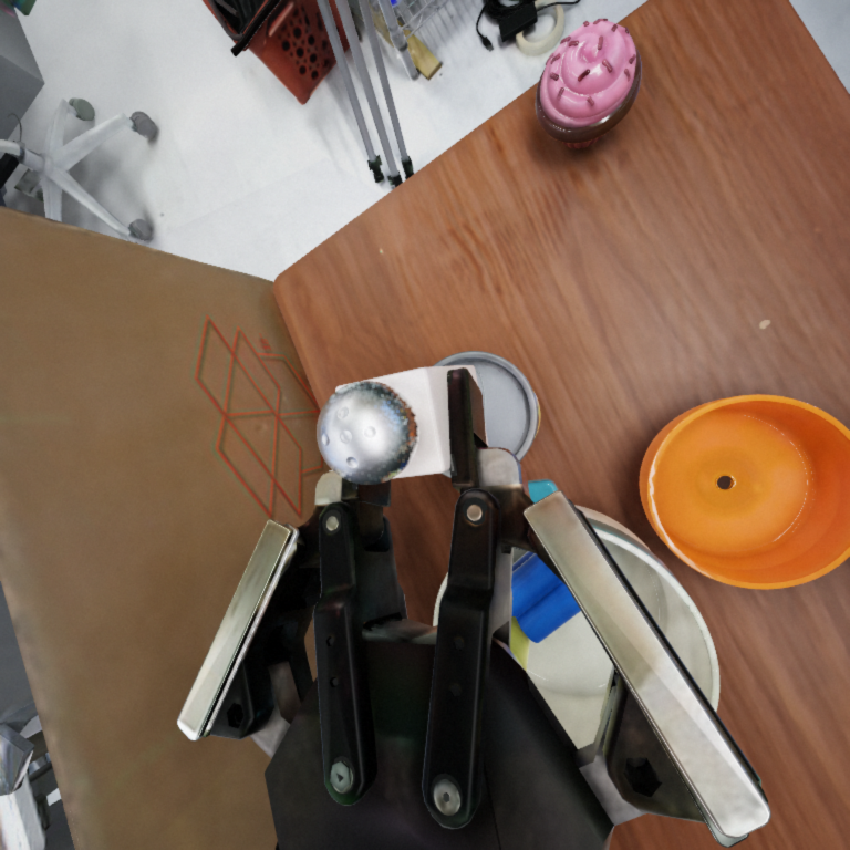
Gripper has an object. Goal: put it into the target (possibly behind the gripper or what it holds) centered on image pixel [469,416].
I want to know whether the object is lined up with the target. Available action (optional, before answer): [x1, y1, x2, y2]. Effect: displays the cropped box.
[310, 260, 610, 560]
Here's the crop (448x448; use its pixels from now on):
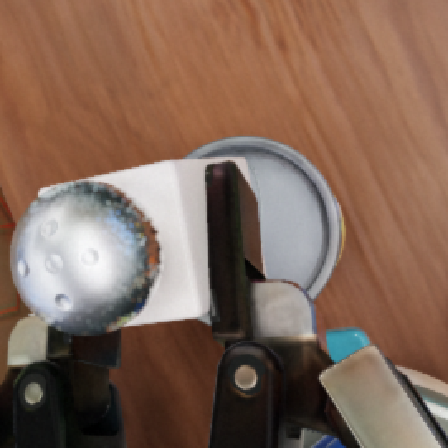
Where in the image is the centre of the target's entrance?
[237, 234]
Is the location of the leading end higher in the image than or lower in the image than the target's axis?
higher
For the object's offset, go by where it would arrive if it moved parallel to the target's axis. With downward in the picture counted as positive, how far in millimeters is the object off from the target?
-1.2 mm
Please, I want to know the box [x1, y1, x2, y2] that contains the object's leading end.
[129, 156, 269, 299]
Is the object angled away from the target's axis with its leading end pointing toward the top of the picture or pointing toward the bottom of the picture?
up
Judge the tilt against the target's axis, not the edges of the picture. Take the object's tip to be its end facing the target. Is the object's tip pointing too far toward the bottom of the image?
No
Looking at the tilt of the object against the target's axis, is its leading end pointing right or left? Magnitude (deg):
1° left
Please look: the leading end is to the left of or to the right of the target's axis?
left
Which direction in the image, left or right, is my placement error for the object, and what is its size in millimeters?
Left, 3.8 mm
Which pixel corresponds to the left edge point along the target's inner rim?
[155, 233]
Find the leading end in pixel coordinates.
[197, 231]
